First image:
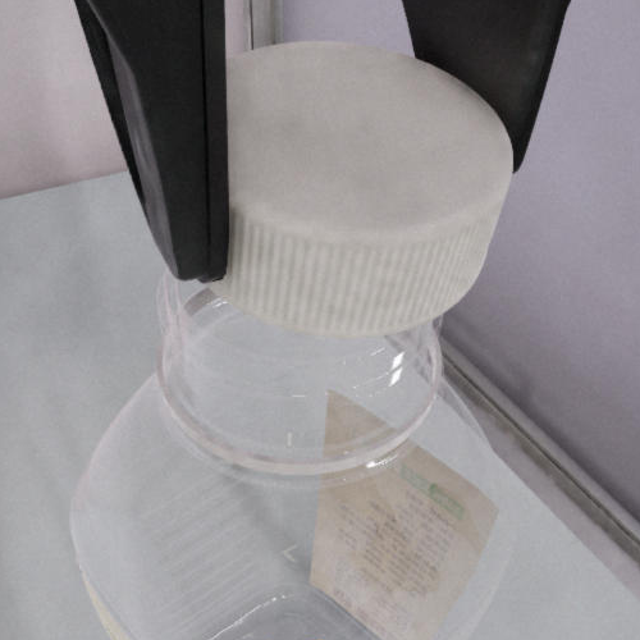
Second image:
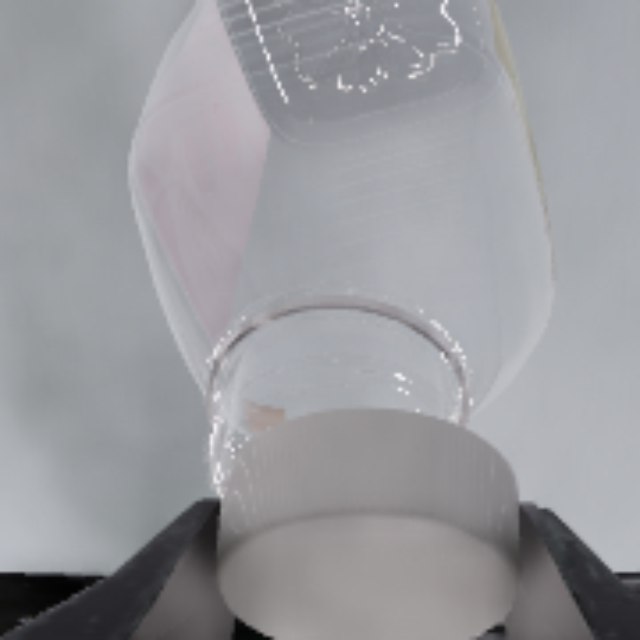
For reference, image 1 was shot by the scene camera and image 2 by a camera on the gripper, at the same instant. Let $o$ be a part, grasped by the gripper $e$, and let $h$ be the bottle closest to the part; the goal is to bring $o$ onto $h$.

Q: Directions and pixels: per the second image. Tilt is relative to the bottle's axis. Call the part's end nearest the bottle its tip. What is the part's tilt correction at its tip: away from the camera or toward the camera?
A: The tip needs 10° away from the camera.
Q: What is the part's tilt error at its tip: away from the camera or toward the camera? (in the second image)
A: The tip is off by 10° toward the camera.
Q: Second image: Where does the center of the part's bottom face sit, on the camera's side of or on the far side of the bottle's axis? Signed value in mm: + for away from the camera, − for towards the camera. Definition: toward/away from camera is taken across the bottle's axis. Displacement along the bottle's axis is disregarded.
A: -2.3
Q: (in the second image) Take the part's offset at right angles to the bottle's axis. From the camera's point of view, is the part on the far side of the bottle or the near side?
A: The near side
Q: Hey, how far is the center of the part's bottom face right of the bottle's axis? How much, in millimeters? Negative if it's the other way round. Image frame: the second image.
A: 5.6
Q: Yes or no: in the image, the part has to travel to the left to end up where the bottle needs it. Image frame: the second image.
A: Yes
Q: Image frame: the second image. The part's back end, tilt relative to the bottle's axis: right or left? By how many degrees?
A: 0 degrees
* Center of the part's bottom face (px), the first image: (332, 213)
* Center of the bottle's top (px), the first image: (301, 268)
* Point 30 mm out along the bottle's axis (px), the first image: (303, 55)
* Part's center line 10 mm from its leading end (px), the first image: (341, 154)
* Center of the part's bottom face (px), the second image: (370, 499)
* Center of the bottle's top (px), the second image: (333, 479)
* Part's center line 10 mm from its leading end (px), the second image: (368, 558)
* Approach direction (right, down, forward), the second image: [0.03, -0.67, 0.74]
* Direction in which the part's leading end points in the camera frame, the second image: [0.03, -0.79, 0.61]
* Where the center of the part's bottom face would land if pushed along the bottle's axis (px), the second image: (371, 470)
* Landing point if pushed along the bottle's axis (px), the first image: (331, 249)
